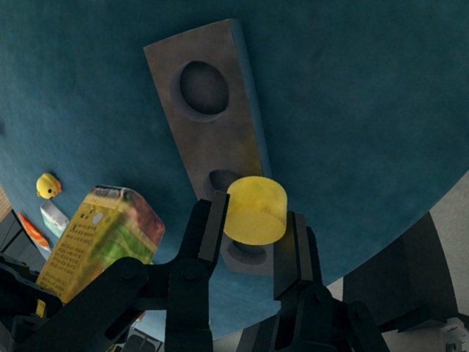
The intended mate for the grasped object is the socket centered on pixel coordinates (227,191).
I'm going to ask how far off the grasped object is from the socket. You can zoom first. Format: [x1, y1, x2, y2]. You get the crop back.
[160, 110, 370, 320]
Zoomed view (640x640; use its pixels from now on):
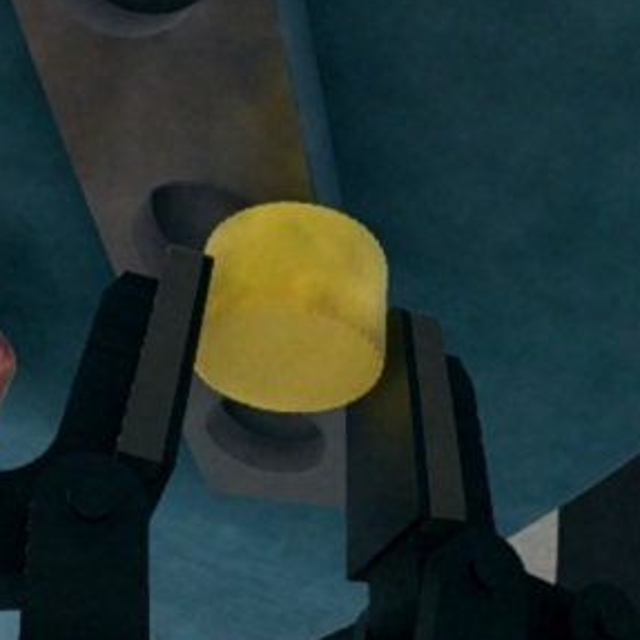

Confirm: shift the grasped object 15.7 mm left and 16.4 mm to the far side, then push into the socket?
No. Tilt the grasped object's back end 10.7 degrees left and 5.3 degrees to the near side, pivoting on its leading end. Then make that move, and guide it straight in.

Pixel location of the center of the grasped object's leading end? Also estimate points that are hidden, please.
[295, 266]

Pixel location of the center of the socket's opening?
[206, 248]

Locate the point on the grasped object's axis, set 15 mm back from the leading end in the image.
[286, 341]

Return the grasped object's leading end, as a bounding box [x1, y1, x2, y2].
[205, 200, 386, 319]

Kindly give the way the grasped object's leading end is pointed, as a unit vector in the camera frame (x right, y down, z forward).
[0.15, -0.70, 0.70]

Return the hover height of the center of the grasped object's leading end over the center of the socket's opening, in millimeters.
12.1 mm

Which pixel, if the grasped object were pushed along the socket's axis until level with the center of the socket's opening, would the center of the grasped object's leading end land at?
[310, 221]

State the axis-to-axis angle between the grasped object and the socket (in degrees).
11.9 degrees
